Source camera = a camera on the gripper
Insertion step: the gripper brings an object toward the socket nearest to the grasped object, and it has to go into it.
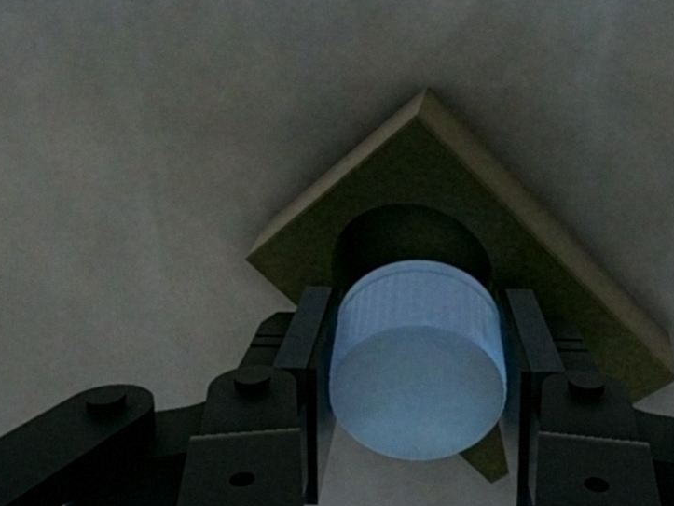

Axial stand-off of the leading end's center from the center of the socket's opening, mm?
12.1 mm

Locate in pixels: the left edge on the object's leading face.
[337, 313]

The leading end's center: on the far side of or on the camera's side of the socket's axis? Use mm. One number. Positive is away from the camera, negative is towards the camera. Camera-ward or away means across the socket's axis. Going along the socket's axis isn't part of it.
+2.5

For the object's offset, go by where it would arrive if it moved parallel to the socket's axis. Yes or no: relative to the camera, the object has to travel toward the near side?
Yes

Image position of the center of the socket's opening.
[410, 274]

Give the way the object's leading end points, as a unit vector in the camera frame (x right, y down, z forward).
[0.01, -0.41, 0.91]

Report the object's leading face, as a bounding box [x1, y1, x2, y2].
[336, 259, 499, 391]
